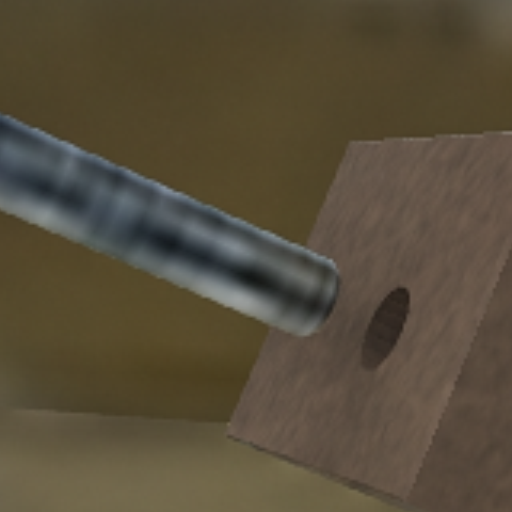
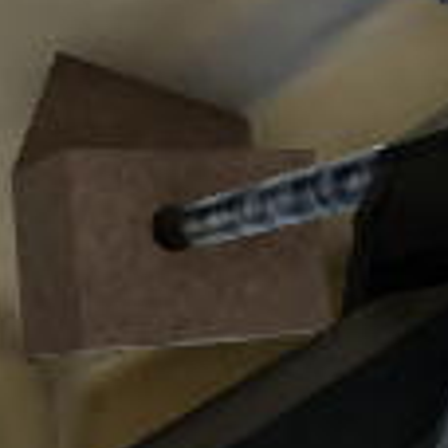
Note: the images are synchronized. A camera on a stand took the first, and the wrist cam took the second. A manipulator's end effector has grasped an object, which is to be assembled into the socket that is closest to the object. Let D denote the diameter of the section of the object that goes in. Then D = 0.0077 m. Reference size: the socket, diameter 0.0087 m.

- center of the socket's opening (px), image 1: [384, 328]
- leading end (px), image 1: [325, 303]
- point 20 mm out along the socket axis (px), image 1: [195, 242]
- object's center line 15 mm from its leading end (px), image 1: [179, 239]
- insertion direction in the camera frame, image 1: [0.81, 0.39, 0.44]
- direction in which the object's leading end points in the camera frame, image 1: [0.84, 0.38, 0.38]
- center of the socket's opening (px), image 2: [172, 228]
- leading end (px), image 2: [196, 224]
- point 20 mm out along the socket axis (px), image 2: [228, 212]
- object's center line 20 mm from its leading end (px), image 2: [261, 206]
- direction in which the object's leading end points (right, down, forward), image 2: [-0.62, 0.19, 0.76]
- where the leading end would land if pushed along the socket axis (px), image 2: [181, 228]
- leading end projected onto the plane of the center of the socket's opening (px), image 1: [378, 327]
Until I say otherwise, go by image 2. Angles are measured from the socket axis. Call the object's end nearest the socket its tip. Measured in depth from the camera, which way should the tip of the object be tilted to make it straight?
Away from the camera
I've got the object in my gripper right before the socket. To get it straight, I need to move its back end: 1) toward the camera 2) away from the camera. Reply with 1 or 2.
1
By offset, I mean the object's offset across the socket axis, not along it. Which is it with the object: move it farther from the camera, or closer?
Move it closer to the camera, 1.7 mm.
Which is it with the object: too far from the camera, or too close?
Too far from the camera, 1.7 mm.
